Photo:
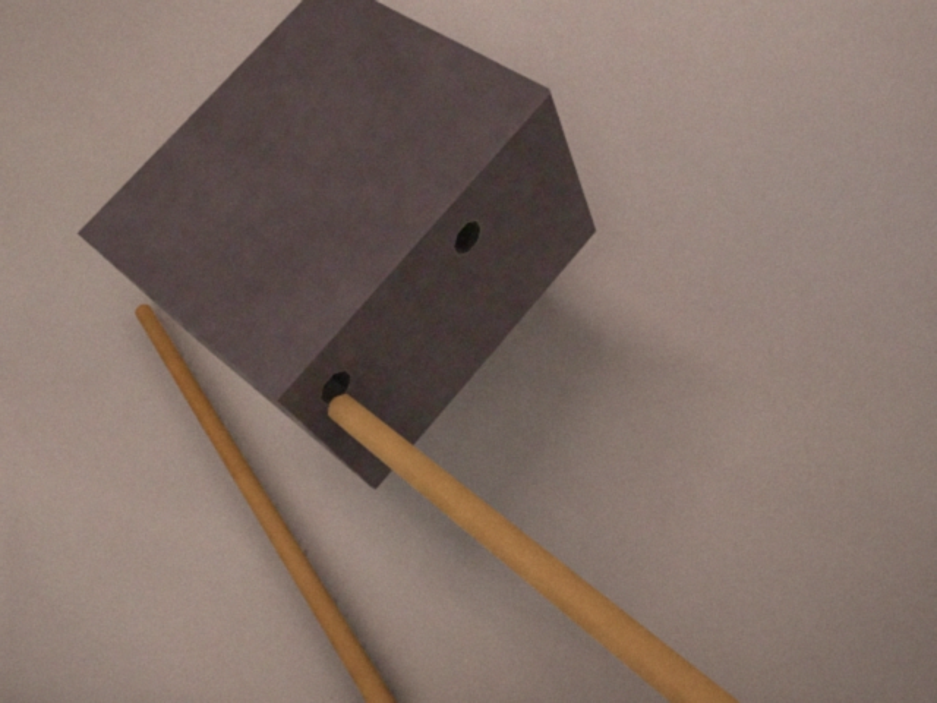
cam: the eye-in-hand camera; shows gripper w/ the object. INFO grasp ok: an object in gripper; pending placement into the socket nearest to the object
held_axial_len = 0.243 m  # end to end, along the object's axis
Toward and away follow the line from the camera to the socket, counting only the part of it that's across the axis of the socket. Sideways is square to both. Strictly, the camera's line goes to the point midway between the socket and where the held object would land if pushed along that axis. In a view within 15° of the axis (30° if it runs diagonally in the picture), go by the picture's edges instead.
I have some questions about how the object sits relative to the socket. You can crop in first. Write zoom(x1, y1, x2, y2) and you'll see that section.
zoom(250, 340, 450, 540)
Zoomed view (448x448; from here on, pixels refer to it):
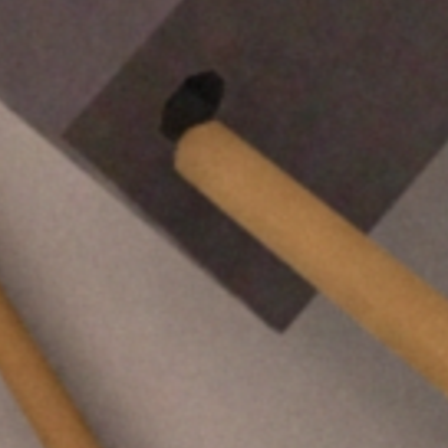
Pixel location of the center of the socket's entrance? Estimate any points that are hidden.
(192, 106)
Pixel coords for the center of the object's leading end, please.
(191, 141)
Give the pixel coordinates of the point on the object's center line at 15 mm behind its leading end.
(336, 258)
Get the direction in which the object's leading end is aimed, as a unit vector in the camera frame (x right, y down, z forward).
[-0.72, -0.51, 0.47]
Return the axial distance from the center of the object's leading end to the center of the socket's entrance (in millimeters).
1.4
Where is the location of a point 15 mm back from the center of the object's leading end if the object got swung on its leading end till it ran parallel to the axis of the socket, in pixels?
(335, 256)
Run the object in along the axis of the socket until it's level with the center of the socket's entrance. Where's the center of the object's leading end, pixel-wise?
(178, 130)
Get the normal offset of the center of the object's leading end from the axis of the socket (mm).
2.1
